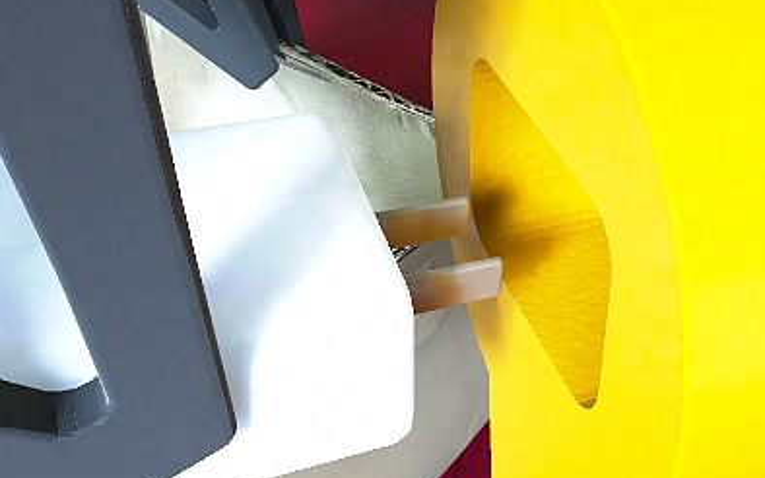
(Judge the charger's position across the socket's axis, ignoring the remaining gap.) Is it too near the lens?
No
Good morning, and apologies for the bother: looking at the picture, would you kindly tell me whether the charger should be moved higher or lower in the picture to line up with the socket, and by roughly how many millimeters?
Higher, by 1 mm
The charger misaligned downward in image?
Yes
